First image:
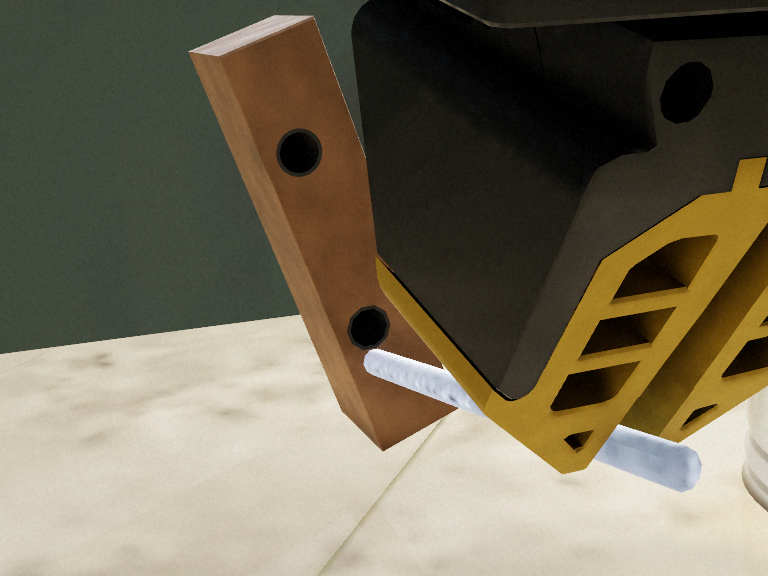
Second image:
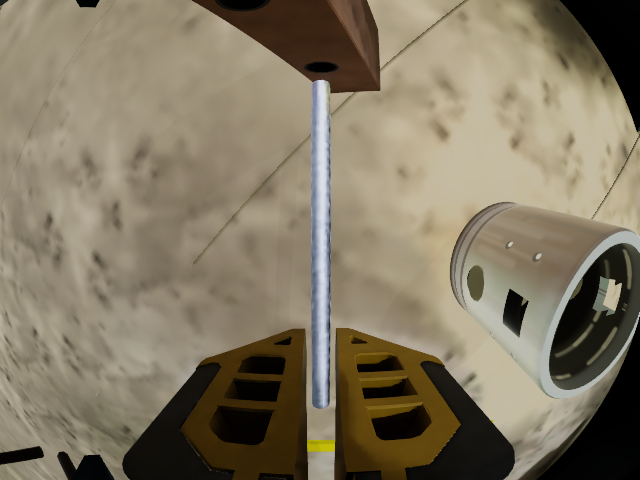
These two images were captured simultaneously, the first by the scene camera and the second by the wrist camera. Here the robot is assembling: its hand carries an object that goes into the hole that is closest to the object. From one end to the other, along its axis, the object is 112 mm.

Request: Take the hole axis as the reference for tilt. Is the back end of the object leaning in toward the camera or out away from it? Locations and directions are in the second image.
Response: toward
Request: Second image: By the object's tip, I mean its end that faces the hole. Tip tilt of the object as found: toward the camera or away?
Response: As found, the tip is tilted 11° away from the camera.
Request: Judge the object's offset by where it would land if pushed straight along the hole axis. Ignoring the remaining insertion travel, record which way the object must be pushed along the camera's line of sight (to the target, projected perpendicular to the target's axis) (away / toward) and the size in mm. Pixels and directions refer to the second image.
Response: Toward, 7.6 mm
